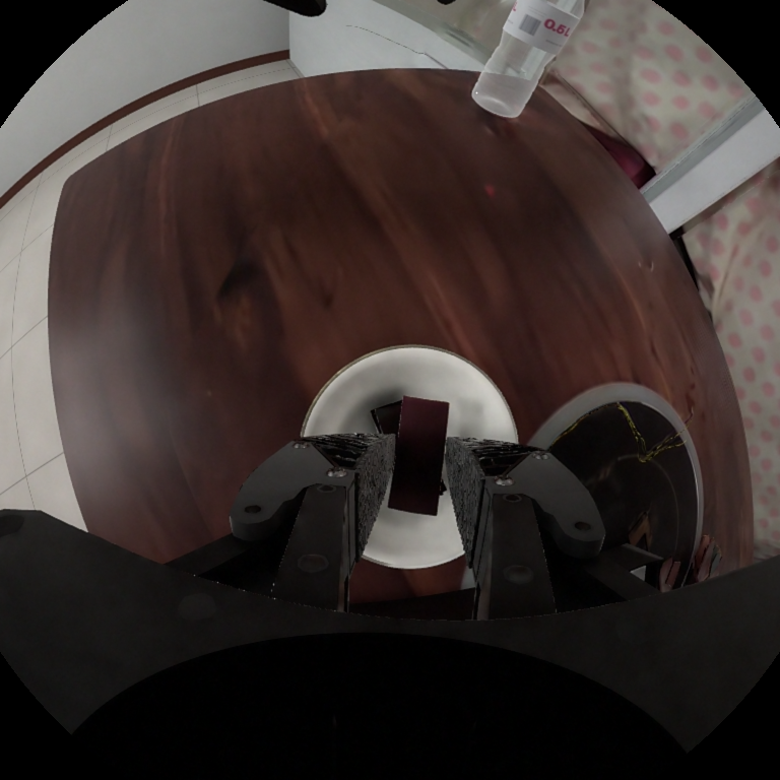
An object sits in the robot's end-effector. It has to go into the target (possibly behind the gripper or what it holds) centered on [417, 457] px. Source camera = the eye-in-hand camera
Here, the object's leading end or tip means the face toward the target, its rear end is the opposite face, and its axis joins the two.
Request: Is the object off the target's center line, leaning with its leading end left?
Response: No

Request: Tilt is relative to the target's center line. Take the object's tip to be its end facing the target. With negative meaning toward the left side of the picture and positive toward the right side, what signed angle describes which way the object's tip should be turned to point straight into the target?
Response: -13.6°

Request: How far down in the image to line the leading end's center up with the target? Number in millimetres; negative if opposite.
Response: 1.0

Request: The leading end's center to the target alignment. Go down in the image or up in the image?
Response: Down

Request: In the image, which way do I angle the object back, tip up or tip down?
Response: Tip up

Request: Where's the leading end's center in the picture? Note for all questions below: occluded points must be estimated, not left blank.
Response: [419, 455]

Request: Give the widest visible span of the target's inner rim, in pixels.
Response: 207 px

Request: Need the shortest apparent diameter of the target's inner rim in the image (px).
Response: 202 px

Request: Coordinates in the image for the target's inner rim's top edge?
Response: [416, 352]

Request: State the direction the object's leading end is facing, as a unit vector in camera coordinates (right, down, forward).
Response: [0.08, 0.26, 0.96]

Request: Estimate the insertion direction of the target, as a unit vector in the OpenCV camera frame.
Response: [-0.16, 0.17, 0.97]

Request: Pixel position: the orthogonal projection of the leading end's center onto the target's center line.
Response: [422, 457]

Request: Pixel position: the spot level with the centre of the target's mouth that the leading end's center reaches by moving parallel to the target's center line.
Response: [415, 455]
